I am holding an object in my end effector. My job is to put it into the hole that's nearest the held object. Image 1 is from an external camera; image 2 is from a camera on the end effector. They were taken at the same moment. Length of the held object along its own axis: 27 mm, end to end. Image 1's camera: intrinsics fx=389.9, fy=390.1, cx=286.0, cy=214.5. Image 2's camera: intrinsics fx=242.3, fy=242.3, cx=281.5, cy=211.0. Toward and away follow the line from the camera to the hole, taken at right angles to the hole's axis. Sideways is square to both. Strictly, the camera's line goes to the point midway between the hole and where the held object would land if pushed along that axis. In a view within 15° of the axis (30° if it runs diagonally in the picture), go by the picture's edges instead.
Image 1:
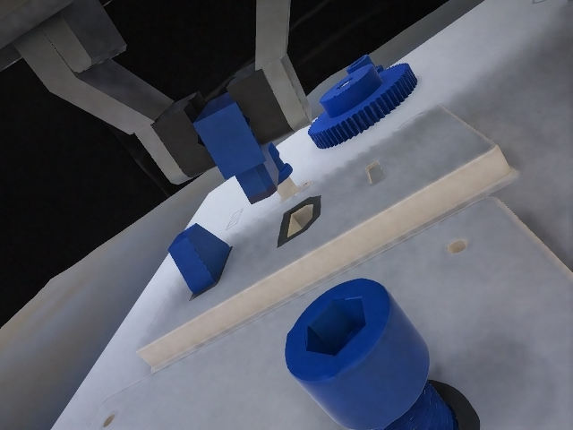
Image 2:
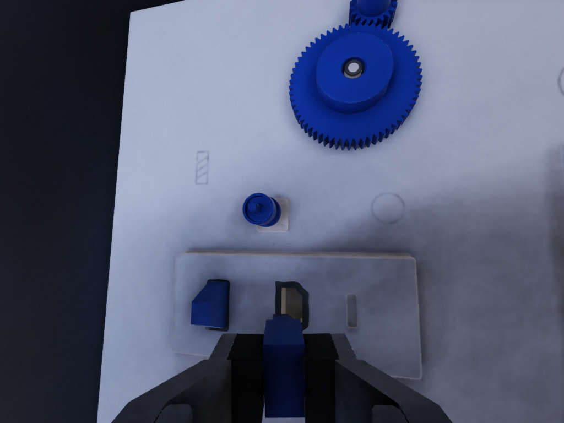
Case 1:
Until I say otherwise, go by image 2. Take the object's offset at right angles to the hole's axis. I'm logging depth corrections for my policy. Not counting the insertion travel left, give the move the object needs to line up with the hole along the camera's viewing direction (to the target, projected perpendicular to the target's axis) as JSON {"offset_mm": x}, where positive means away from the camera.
{"offset_mm": -5}
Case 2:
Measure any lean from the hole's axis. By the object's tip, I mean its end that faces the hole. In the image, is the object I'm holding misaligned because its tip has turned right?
No
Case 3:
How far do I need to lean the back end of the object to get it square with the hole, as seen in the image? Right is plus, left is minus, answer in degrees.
-13°
